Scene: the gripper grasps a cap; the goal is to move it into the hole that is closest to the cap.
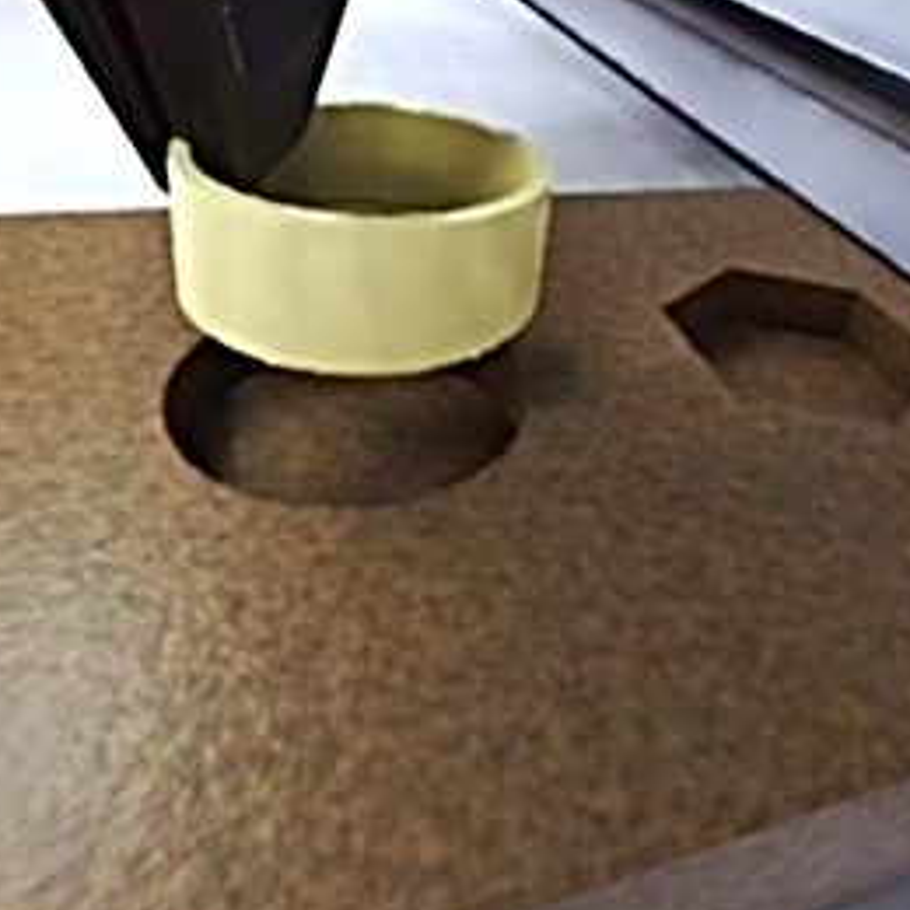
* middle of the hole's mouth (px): (354, 383)
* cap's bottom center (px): (366, 288)
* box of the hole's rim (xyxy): [161, 295, 527, 508]
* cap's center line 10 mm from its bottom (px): (368, 184)
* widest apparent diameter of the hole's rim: 367 px
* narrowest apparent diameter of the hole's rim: 213 px
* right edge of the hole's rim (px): (527, 380)
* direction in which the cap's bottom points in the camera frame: [-0.12, 0.89, 0.44]
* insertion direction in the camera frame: [-0.12, 0.87, 0.48]
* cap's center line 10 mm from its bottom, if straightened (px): (367, 186)
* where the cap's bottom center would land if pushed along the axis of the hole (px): (365, 371)
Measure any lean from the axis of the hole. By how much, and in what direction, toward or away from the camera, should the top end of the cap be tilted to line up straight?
2° toward the camera
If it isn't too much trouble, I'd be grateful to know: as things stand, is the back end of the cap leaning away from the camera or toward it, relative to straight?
Away
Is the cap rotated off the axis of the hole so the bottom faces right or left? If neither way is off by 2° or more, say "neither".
neither
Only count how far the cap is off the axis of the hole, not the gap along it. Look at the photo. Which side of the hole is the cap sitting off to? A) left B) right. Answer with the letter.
B
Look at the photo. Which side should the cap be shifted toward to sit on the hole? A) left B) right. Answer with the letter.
A
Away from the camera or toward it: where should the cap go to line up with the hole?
Toward it
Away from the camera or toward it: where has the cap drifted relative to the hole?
Away from it
